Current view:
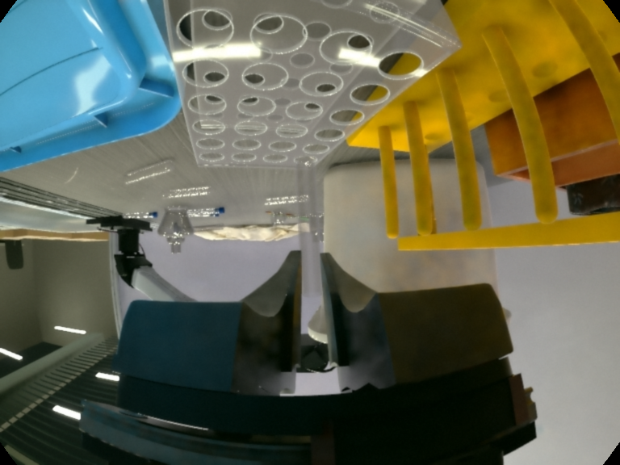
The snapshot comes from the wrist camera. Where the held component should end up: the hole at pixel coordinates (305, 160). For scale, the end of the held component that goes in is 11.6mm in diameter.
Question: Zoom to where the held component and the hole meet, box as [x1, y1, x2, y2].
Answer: [240, 110, 360, 230]
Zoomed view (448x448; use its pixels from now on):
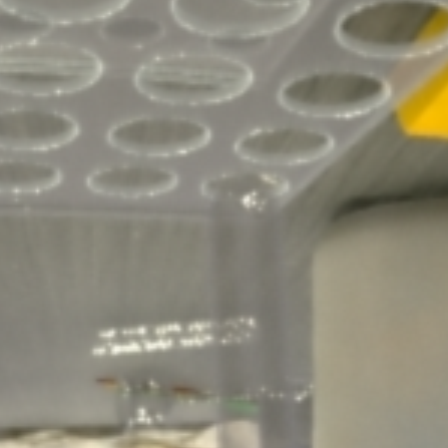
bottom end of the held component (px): [242, 182]
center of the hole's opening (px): [245, 188]
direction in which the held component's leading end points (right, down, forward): [-0.05, -1.00, -0.05]
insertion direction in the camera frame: [-0.04, -1.00, 0.06]
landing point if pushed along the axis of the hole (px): [241, 169]
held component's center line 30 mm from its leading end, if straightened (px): [249, 375]
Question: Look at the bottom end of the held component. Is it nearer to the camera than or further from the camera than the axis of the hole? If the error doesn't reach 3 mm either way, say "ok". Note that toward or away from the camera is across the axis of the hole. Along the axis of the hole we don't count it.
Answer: nearer
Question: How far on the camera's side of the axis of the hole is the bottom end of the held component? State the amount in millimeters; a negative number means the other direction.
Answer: 9.3
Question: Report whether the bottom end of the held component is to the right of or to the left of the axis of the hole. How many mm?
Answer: left, 0.4 mm
